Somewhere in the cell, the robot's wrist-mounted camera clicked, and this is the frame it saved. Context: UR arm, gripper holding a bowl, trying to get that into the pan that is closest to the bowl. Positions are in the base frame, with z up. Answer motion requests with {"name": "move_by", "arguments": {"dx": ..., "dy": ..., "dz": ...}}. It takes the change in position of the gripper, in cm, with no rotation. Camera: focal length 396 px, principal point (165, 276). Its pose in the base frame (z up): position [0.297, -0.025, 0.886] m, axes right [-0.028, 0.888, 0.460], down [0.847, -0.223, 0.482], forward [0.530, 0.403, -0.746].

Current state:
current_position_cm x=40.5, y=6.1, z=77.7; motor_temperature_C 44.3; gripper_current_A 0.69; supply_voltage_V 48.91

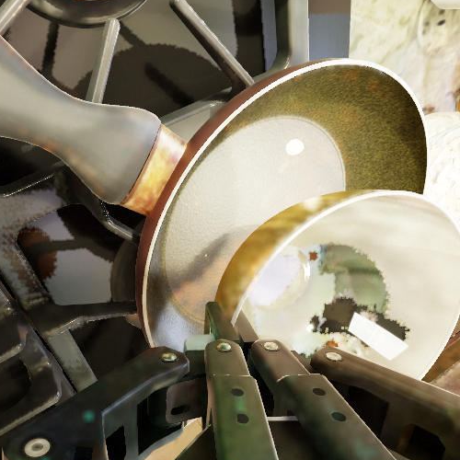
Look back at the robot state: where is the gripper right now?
x=40.5, y=6.1, z=77.7
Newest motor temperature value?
44.3 C
